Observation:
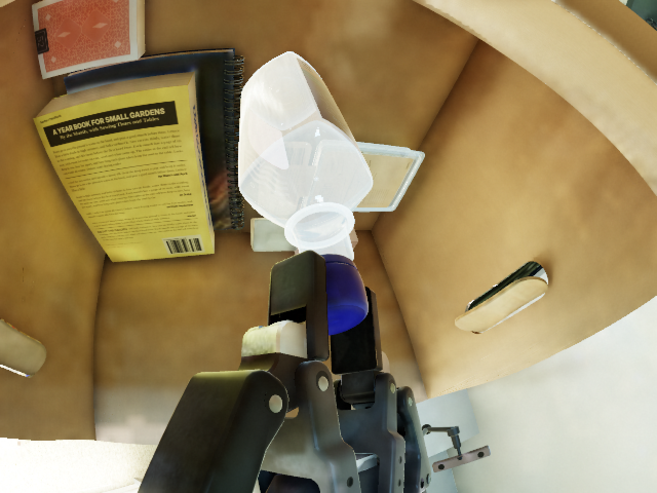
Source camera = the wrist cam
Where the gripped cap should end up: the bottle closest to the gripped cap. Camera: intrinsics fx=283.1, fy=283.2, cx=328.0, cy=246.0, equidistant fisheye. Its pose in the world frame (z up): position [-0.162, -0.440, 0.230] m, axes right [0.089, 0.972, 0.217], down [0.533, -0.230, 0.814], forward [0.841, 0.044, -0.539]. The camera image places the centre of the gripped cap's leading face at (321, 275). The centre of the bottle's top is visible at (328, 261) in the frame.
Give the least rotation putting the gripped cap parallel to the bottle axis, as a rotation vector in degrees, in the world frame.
[1, 7, 0]
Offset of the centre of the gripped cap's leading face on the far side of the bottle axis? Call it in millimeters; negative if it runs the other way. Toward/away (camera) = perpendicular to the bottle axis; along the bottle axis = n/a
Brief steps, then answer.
Leading end at (321, 275), bottle at (328, 261)
Gap along the axis ≈ 5.3 mm
Pushed straight on, it lands at (319, 265)
Its miss has a component of 0.8 px away from the camera
Scale that way ≈ 1.14 px/mm
Offset = 0.8 / 1.14 = 0.7 mm
Answer: 0.7
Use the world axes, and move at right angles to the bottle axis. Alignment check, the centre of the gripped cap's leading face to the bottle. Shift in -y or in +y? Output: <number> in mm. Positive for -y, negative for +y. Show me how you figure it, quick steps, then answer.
Move right ≈ 4.4 mm, along [-0.02, 1.00, 0.00]
Move away from the camera ≈ -0.7 mm, along [1.00, 0.02, 0.00]
y: 4.4 × 1.0 + -0.7 × 0.02 = 4.4 mm
Answer: -4.4
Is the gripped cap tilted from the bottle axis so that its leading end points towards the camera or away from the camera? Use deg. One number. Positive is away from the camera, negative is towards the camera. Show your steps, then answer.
If it were straight, the gripped cap would be seen about 63° from end-on
It's seen about 56° from end-on
Its tail end leans 63 - 56 = 7° towards the camera, so its leading end points away from the camera
Answer: 7
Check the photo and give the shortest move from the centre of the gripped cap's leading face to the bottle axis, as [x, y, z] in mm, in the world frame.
[-0.8, 4.4, 0.0]
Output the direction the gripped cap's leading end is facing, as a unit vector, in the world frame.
[0.12, -0.01, -0.99]
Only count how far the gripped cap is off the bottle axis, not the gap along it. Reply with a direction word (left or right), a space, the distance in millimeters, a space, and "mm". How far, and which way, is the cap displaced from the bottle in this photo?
left 4.4 mm
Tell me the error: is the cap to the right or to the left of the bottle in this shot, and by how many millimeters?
To the left, 4.4 millimeters
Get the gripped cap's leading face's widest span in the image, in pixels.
71
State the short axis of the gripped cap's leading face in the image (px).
40
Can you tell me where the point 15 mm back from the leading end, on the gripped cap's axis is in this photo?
(329, 306)
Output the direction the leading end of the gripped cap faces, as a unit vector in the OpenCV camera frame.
[-0.21, -0.74, 0.64]
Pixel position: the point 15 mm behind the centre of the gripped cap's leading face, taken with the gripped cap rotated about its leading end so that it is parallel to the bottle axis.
(329, 308)
